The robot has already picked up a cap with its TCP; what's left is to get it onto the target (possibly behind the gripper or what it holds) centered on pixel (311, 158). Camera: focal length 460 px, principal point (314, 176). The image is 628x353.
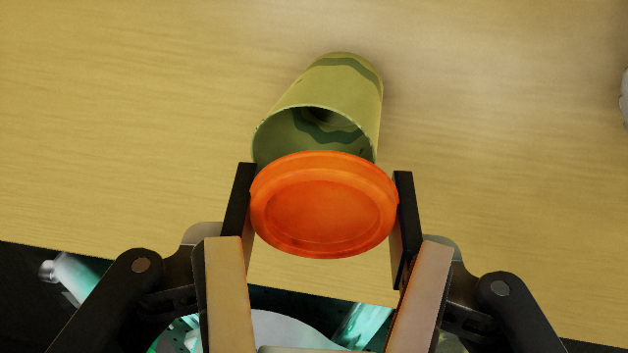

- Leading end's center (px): (321, 203)
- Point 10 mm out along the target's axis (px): (305, 177)
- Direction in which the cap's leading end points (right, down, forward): [0.07, -0.74, 0.67]
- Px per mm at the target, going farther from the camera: 2.1
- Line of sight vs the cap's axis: 51°
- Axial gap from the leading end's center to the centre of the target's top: 12 mm
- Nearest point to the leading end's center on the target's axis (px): (304, 180)
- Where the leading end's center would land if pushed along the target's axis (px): (327, 181)

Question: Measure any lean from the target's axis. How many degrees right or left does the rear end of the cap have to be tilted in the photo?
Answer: 7° left.

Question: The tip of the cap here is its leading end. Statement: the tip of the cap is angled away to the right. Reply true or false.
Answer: false

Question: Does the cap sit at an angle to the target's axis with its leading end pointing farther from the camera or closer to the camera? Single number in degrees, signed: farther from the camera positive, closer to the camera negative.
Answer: -4

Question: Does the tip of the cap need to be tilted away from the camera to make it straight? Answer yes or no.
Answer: yes

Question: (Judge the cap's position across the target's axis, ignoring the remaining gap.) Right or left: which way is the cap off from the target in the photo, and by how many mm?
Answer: Right, 8 mm

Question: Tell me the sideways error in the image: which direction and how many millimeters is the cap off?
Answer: Right, 8 mm

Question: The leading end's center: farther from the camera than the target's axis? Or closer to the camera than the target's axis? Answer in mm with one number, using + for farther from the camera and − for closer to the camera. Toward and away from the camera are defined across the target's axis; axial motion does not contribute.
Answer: 9
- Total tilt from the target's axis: 8°
